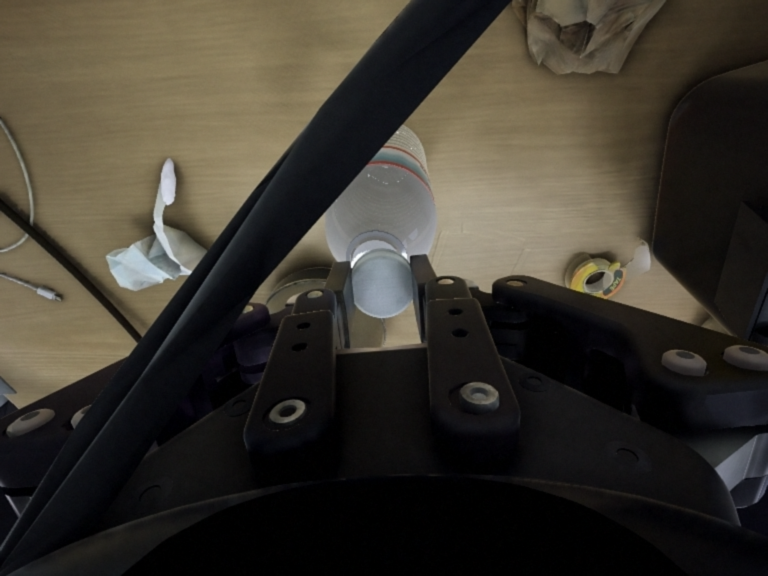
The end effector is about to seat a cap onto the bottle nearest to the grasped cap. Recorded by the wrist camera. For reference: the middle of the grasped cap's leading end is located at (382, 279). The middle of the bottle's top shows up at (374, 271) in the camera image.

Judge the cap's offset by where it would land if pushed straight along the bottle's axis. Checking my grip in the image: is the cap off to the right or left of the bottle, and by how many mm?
Right, 3.5 mm
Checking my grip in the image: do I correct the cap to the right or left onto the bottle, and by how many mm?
Left, 3.5 mm
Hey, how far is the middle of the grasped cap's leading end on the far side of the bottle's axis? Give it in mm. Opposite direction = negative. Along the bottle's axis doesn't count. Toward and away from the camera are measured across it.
0.4
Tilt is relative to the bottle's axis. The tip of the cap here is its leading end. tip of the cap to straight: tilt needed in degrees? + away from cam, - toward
-15°
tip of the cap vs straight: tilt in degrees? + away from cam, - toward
+15°
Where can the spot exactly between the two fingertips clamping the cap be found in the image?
(382, 283)
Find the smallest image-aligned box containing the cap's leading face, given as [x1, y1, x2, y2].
[349, 248, 414, 309]
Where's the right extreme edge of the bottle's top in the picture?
(399, 274)
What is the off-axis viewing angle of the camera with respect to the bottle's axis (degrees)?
32°
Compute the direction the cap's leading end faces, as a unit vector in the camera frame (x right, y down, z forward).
[-0.02, -0.34, 0.94]
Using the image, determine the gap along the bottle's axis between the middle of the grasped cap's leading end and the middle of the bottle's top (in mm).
5.3 mm
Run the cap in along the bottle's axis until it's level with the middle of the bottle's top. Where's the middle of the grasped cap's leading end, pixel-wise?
(382, 273)
